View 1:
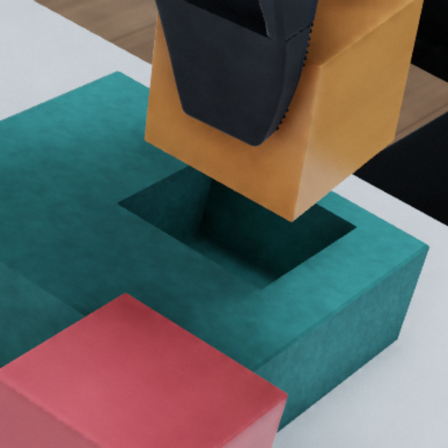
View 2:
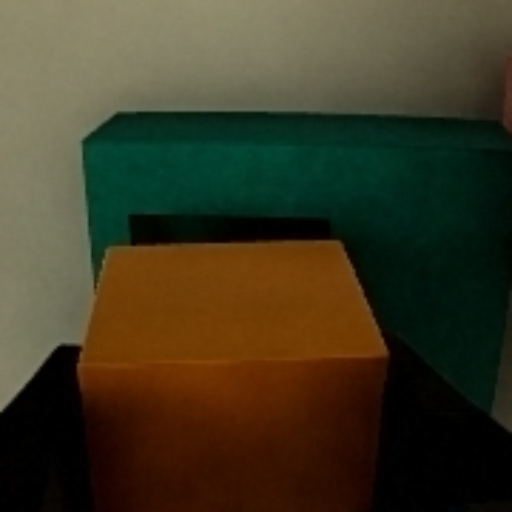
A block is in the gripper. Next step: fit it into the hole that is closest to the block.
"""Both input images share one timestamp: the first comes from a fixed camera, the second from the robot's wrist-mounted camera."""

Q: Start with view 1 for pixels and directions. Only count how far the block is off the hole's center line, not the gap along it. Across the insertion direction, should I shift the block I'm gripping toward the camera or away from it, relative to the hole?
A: I should shift it away from the camera.
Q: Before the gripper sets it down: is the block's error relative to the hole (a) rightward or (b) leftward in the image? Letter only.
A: a
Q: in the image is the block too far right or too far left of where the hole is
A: too far right
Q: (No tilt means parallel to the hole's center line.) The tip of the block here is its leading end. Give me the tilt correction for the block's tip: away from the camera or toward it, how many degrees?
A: Toward the camera, 8°
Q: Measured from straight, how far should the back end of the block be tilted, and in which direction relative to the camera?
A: 8°, away from the camera
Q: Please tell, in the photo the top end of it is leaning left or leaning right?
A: left
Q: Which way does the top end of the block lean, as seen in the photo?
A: Left
